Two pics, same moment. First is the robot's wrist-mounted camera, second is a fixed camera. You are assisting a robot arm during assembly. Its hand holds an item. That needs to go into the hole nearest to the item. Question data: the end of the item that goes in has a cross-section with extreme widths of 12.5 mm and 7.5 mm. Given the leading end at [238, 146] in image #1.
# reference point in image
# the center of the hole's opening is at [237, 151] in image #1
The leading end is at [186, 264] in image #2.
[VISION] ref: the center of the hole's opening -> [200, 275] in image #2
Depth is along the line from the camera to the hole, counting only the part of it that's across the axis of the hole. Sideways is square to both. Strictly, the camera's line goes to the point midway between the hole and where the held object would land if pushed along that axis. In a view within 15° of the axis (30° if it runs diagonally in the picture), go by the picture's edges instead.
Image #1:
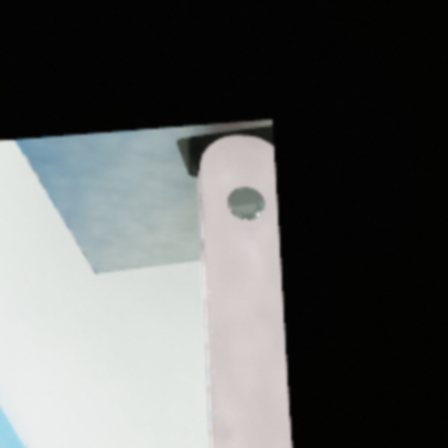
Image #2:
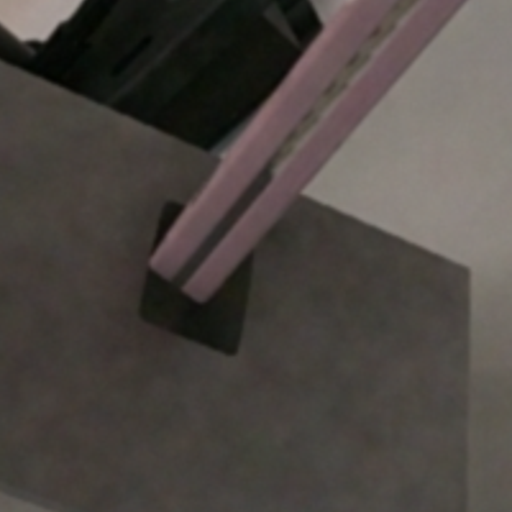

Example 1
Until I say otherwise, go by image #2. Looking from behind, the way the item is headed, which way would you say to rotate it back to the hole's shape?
Counterclockwise.
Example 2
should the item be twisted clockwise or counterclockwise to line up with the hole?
counterclockwise
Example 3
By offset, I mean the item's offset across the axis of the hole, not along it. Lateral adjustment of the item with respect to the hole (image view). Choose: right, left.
Right
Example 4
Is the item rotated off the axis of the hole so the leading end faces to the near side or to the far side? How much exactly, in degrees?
Far side, 0.7 degrees
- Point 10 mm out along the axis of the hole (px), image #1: [242, 208]
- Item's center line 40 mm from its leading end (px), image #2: [370, 41]
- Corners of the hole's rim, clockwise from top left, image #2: [164, 196], [257, 237], [238, 359], [136, 318]
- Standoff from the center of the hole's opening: 0.3 mm
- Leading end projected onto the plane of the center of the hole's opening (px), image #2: [185, 265]
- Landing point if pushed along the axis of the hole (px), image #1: [238, 144]
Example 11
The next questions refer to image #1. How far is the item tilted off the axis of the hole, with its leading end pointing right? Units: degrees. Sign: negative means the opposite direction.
+0.7
